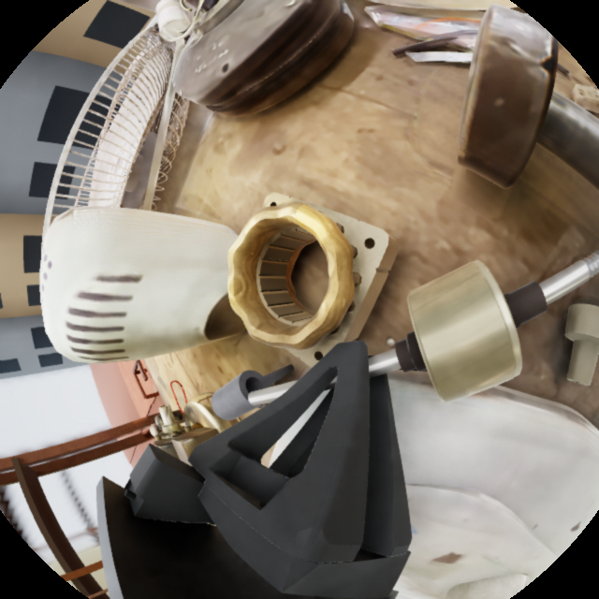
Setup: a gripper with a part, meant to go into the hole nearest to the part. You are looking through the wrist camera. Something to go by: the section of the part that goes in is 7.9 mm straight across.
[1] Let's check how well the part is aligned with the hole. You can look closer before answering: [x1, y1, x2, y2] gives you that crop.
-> [210, 340, 310, 440]
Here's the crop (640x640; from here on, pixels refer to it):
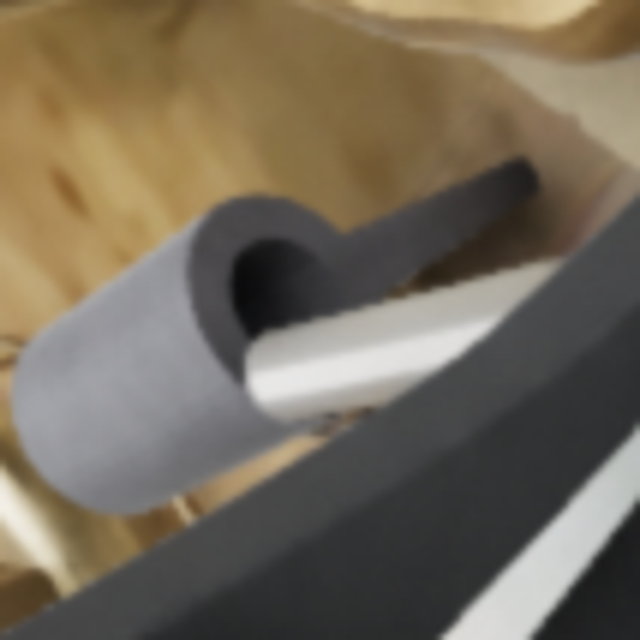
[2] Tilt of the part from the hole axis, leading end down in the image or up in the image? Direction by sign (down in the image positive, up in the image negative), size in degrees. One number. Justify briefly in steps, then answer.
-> Leading end at (273, 377)
20 mm back along its center line: (438, 341)
If it were straight, that would be at (415, 296)
The difference has a component of 50.7 px down in the image
At about 12.72 px/mm, that's 50.7 / 12.72 = 4.0 mm
Its rear end leans asin(4.0 / 20) = 12° that way, so its leading end points up in the image
So: -12
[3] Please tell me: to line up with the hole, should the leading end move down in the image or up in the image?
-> Up
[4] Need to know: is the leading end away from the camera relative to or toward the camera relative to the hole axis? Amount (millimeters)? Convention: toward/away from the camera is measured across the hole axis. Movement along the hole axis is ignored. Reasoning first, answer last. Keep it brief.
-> Leading end at (273, 377), hole at (290, 302)
Gap along the axis ≈ 1.3 mm
Pushed straight in, it lands at (265, 382)
Its miss has a component of 64.1 px toward the camera
Scale that way ≈ 8.41 px/mm
Offset = 64.1 / 8.41 = 7.6 mm
So: Toward, 7.6 mm
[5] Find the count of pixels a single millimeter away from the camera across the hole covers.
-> 8.1
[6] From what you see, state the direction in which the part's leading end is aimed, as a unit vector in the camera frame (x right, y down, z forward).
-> [-0.76, 0.40, 0.51]
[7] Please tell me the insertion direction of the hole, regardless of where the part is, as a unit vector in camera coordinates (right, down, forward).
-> [-0.67, 0.57, 0.47]
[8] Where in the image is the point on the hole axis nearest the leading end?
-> (299, 297)
